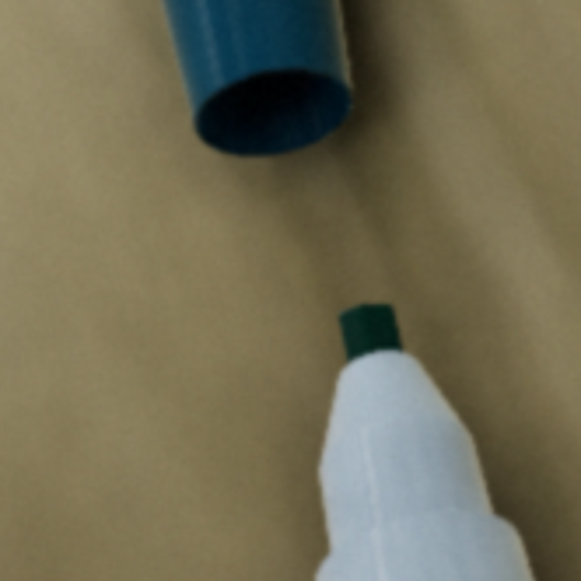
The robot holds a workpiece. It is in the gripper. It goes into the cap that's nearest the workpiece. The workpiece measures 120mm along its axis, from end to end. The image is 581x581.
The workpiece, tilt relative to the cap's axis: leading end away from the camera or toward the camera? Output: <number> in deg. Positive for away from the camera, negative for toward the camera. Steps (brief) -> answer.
If it were straight, the workpiece would be seen about 63° from end-on
It's seen about 56° from end-on
Its back end leans 63 - 56 = 7° toward the camera, so its leading end points away from the camera
Answer: 7
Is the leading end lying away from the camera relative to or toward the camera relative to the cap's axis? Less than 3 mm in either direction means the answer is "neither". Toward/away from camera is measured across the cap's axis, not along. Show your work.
Leading end at (359, 302), cap at (274, 113)
Gap along the axis ≈ 19.4 mm
Pushed straight in, it lands at (317, 106)
Its miss has a component of 1.2 px away from the camera
Scale that way ≈ 6.2 px/mm
Offset = 1.2 / 6.2 = 0.2 mm
Answer: neither
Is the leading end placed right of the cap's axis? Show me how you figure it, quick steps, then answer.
Leading end at (359, 302), cap at (274, 113)
Gap along the axis ≈ 19.4 mm
Pushed straight in, it lands at (317, 106)
Its miss has a component of 43.7 px right
Scale that way ≈ 11.68 px/mm
Offset = 43.7 / 11.68 = 3.7 mm
Answer: yes
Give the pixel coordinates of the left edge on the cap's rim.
(198, 129)
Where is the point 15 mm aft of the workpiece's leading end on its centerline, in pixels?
(391, 460)
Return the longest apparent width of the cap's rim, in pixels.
151 px
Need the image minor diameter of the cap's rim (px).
80 px
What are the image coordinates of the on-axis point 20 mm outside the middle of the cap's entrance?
(315, 317)
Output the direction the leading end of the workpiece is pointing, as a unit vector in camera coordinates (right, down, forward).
[-0.23, -0.74, 0.63]
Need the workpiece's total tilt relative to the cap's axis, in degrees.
7°
